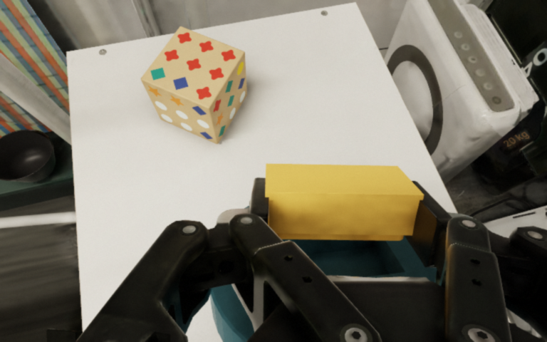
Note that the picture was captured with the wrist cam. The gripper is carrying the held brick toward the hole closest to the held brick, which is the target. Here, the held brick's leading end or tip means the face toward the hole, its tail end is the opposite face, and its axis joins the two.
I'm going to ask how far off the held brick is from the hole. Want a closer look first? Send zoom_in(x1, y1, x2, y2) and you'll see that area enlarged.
zoom_in(180, 52, 470, 342)
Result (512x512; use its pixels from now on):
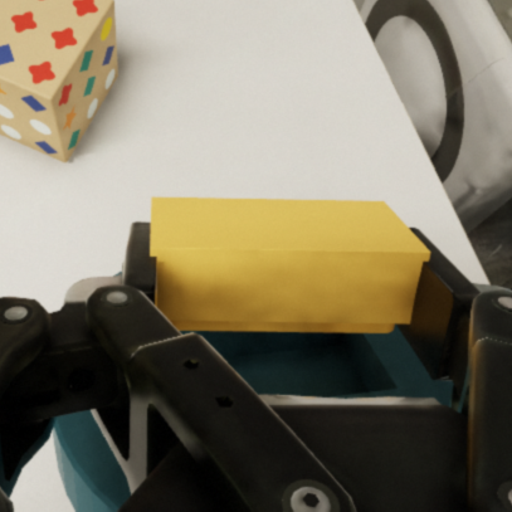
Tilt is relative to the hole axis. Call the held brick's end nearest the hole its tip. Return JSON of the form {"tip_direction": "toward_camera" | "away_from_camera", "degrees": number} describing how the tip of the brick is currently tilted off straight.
{"tip_direction": "toward_camera", "degrees": 8}
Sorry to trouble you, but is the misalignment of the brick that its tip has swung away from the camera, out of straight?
No
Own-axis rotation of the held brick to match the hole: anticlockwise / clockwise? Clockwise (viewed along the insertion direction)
Anticlockwise
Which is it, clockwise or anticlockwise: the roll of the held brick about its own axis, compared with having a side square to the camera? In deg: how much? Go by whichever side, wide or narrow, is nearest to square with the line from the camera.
13° anticlockwise
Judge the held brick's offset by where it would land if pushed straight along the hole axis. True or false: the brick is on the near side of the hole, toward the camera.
True
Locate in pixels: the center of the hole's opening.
(264, 358)
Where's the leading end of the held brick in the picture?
(270, 304)
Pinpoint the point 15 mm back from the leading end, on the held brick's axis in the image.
(275, 253)
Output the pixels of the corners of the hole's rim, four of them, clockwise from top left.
(144, 332), (348, 310), (397, 388), (160, 417)
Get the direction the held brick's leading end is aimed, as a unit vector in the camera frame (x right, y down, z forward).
[-0.02, 0.92, 0.38]
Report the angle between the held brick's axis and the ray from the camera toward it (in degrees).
60
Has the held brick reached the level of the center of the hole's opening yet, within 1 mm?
No
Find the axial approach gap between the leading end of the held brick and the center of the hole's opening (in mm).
22
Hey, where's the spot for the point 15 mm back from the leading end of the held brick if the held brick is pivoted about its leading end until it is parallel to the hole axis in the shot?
(275, 258)
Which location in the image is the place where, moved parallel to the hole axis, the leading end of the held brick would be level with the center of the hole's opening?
(263, 364)
